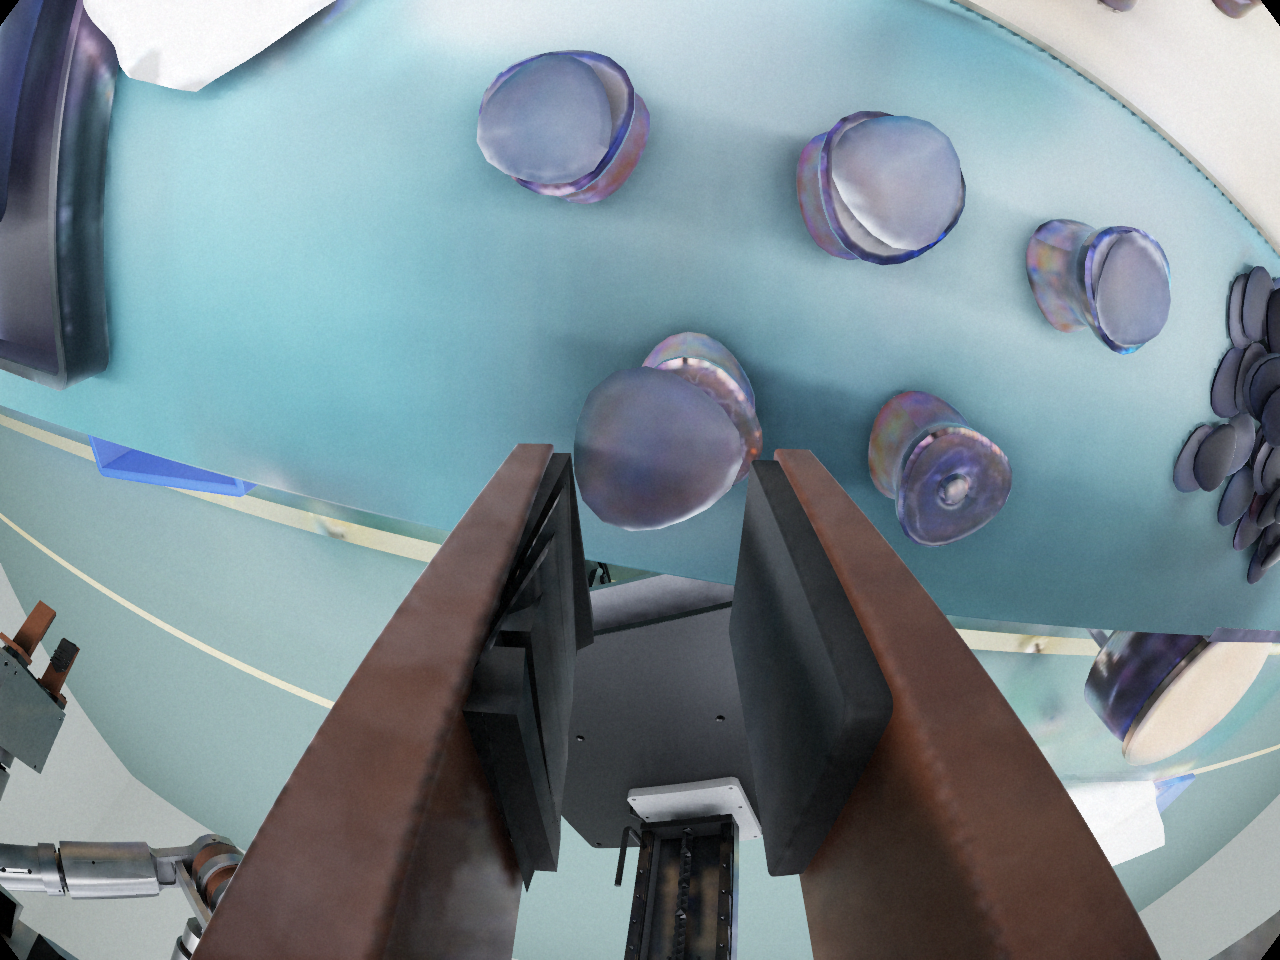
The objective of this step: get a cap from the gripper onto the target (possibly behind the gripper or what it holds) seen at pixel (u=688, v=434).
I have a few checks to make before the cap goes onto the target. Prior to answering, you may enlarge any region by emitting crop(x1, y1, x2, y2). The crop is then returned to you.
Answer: crop(420, 240, 850, 670)
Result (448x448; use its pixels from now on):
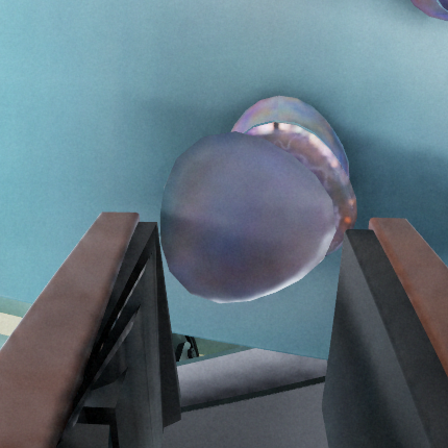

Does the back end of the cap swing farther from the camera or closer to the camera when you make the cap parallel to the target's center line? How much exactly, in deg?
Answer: farther, 7 degrees

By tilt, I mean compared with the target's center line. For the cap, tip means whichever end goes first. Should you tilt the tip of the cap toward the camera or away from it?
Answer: toward

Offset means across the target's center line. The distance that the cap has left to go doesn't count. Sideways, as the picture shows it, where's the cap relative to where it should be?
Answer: Too far left

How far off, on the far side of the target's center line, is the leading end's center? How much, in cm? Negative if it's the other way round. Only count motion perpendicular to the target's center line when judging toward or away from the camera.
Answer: -0.49

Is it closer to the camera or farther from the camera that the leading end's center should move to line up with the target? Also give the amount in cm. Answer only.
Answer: farther, 0.49 cm
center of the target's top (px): (279, 203)
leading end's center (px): (242, 220)
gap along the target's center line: 1.96 cm
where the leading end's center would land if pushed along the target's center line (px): (255, 167)
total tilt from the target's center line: 9 degrees
